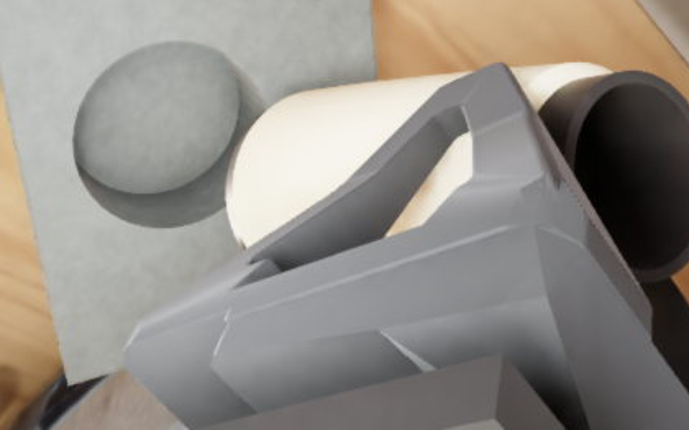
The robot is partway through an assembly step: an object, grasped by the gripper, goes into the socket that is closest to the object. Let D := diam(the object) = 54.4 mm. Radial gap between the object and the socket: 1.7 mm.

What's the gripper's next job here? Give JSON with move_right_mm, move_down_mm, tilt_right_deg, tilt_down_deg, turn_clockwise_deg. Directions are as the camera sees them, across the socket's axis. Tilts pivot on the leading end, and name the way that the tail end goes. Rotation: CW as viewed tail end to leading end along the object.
{"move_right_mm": -30.0, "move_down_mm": -7.8, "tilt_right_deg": -9, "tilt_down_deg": 21, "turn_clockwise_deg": 0}
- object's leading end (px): [313, 191]
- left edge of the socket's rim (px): [72, 149]
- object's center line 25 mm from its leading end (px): [361, 189]
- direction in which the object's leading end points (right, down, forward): [-0.48, 0.11, 0.87]
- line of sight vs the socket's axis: 22.5°
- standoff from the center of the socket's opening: 37 mm
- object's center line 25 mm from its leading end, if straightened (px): [350, 228]
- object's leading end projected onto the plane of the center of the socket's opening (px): [270, 149]
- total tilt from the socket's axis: 23.0°
